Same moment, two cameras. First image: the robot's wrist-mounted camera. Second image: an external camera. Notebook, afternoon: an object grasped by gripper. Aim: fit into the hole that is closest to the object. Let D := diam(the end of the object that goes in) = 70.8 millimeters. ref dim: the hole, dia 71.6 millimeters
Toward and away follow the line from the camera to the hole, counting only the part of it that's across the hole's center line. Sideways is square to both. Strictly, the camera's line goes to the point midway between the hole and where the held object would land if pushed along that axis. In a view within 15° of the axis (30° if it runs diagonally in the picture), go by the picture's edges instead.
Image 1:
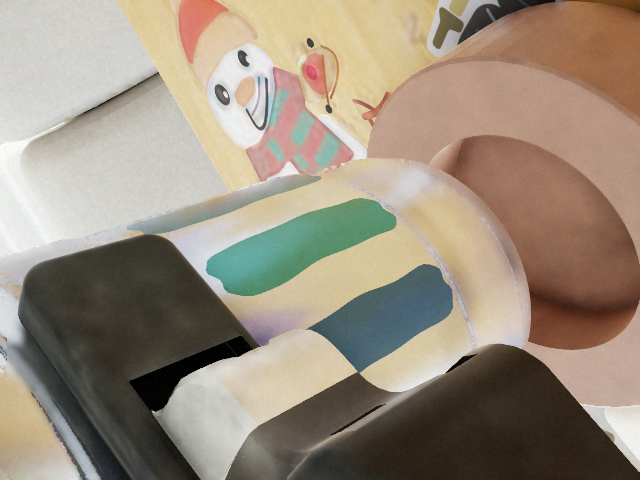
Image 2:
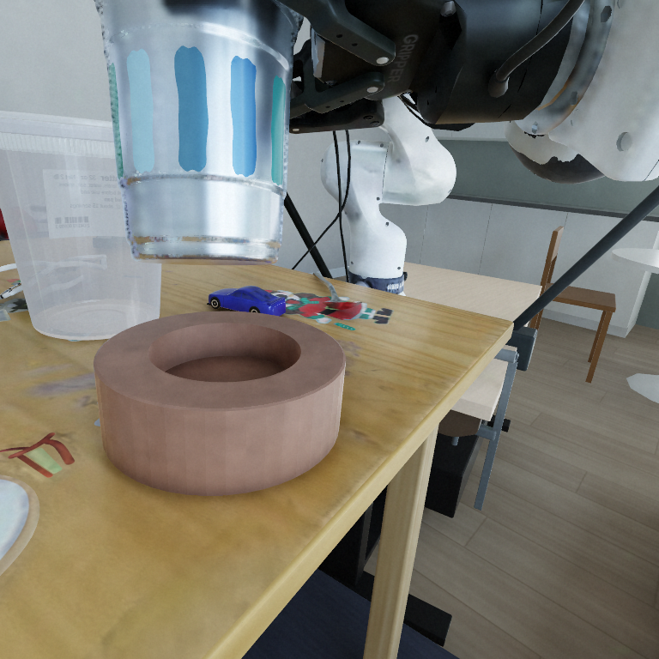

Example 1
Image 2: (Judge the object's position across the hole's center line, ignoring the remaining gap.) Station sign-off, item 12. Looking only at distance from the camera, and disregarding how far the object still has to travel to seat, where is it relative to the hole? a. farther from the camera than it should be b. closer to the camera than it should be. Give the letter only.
a
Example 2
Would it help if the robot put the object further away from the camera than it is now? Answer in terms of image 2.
No
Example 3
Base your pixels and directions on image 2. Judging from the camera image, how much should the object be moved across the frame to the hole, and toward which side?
8.8 mm toward the right
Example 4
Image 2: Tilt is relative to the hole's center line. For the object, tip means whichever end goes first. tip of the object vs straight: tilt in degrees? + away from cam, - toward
-15°
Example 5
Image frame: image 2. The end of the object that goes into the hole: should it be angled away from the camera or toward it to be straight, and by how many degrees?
Away from the camera, 15°
